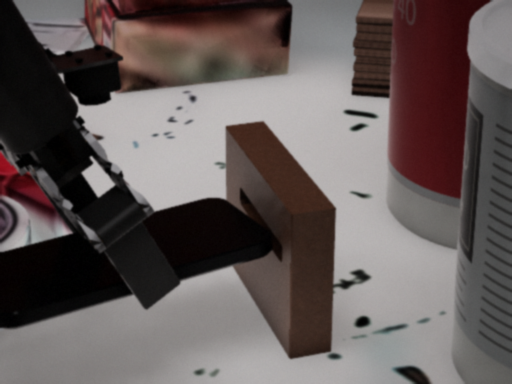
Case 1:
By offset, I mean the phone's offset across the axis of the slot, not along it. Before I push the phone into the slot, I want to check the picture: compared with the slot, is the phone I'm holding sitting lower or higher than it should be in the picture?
higher
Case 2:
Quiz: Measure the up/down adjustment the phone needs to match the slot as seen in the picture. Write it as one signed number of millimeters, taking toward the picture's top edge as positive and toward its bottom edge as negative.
-1.8 mm
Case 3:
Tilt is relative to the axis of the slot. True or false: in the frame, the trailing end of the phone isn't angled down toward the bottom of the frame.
False
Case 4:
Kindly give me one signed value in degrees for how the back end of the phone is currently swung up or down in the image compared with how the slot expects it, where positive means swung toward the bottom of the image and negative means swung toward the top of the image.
+6°
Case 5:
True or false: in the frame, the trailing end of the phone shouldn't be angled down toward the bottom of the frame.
True
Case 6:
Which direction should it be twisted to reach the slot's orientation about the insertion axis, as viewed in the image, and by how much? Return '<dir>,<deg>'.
clockwise,5
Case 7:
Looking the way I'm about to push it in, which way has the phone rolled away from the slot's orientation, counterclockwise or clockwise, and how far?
Counterclockwise, 5°.
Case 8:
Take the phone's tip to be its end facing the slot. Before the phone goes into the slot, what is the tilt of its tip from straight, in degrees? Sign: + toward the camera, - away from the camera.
-7°
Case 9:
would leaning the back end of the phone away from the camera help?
yes
